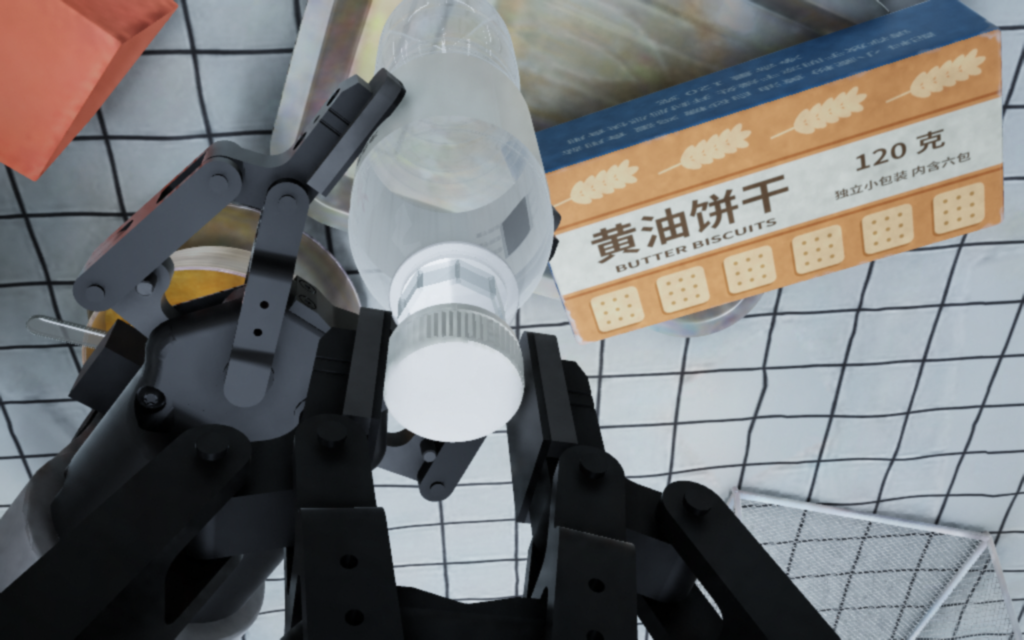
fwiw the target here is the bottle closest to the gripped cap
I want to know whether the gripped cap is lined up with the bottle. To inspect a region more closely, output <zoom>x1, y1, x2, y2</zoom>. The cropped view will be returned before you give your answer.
<zoom>320, 260, 540, 480</zoom>
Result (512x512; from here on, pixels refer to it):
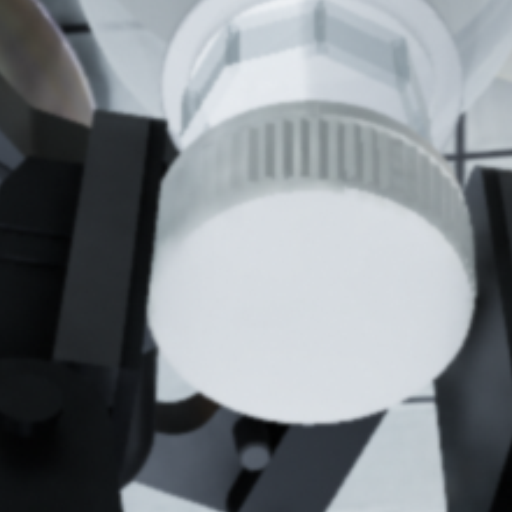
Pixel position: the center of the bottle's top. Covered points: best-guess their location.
(307, 151)
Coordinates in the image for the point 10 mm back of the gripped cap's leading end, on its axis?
(311, 296)
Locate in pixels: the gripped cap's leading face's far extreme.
(313, 341)
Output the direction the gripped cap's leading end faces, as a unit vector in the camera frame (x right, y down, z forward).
[-0.06, -0.60, 0.80]
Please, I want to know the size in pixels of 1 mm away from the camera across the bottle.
8.6
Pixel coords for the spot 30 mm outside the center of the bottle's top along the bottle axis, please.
(312, 352)
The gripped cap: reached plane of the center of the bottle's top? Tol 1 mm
No
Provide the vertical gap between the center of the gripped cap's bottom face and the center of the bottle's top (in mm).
10 mm
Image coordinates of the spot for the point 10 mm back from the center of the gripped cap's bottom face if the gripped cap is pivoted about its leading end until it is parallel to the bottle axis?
(312, 292)
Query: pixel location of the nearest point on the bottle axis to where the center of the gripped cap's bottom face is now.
(308, 212)
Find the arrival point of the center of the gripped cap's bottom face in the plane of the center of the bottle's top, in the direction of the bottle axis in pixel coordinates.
(308, 164)
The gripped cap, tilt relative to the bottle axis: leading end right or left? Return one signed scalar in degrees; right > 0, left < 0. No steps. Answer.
1
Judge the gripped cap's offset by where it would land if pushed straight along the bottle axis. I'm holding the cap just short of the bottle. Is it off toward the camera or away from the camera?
It's off away from the camera.
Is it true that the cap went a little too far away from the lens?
Yes
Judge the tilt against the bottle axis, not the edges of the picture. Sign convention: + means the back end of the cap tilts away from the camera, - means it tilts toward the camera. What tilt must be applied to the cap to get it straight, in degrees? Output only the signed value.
-3
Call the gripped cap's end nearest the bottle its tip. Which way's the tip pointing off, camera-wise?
Toward the camera.
